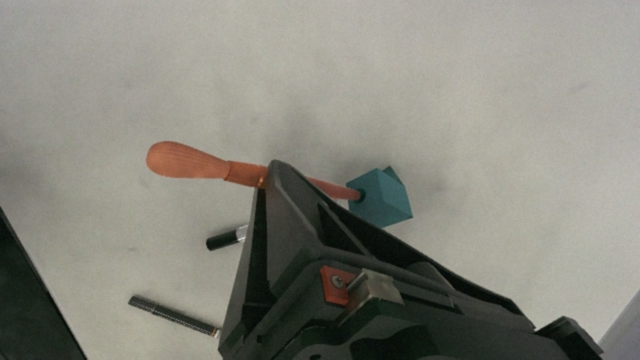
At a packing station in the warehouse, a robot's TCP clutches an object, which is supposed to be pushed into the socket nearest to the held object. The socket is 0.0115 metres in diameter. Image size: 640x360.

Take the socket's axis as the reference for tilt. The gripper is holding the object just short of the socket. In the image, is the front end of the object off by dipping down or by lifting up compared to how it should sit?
up
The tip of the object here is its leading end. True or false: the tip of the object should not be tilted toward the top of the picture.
True
